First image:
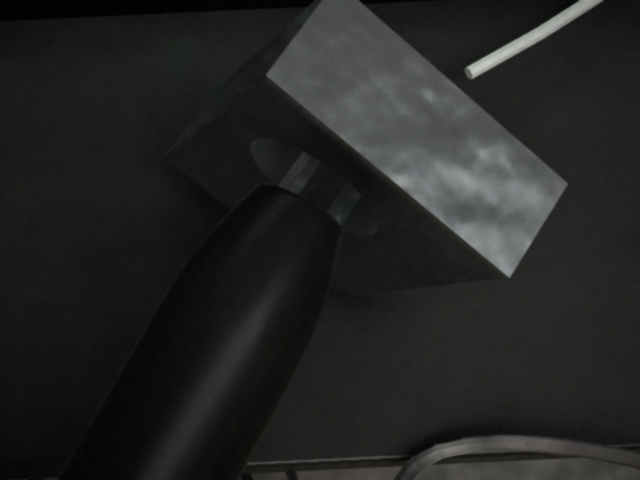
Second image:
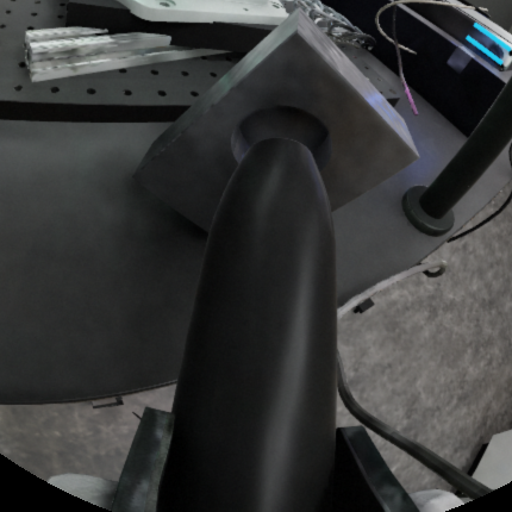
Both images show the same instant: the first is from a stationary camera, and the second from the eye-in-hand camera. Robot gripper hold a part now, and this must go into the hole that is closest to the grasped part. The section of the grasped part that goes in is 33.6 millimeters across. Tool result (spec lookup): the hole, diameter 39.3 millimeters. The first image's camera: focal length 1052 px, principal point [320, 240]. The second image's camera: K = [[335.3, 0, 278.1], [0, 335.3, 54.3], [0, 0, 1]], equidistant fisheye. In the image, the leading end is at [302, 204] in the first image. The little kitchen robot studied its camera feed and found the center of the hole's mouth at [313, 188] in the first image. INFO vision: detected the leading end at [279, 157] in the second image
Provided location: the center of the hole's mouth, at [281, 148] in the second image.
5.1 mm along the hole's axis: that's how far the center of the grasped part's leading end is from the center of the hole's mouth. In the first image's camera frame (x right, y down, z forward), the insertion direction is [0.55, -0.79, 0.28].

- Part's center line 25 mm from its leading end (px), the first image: [254, 288]
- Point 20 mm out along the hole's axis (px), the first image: [270, 249]
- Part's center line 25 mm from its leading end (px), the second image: [274, 214]
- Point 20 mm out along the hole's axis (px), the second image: [276, 184]
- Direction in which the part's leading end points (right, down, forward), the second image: [0.08, -0.54, 0.84]
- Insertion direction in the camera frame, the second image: [0.08, -0.38, 0.92]
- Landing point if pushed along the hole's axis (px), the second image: [280, 149]
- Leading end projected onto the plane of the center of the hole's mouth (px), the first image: [313, 188]
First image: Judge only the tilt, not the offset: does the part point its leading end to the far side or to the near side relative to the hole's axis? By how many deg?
8° to the near side
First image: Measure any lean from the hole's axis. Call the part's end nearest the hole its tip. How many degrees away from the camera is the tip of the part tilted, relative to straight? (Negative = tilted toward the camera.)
-8°
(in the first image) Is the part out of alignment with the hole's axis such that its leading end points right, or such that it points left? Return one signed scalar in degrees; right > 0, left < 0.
-6
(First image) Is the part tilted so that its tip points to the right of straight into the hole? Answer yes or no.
no
